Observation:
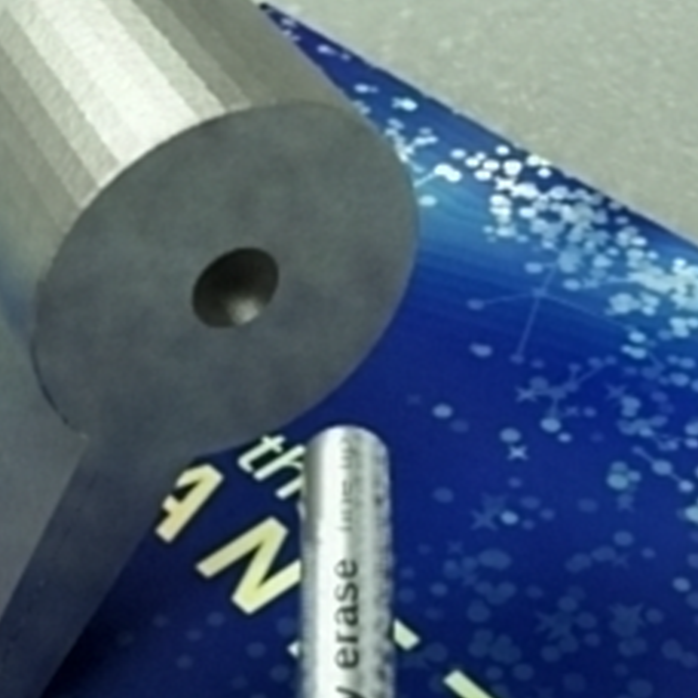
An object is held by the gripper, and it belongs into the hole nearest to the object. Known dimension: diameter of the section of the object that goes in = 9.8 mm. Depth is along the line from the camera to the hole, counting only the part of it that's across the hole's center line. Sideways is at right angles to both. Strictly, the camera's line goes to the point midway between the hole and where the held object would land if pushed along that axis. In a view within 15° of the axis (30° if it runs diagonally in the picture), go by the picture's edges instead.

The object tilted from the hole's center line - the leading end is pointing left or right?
right

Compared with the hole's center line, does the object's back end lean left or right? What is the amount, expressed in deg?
left, 24°

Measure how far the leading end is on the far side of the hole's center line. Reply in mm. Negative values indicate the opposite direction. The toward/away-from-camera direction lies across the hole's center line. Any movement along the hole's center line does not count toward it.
5.0

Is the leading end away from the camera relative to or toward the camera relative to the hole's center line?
away
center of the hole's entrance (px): [235, 287]
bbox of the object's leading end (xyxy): [301, 422, 388, 486]
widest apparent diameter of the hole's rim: 97 px
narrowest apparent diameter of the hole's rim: 69 px
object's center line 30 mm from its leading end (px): [347, 669]
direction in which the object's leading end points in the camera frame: [-0.02, -0.50, 0.87]
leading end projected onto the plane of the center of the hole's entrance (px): [244, 317]
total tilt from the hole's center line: 27°
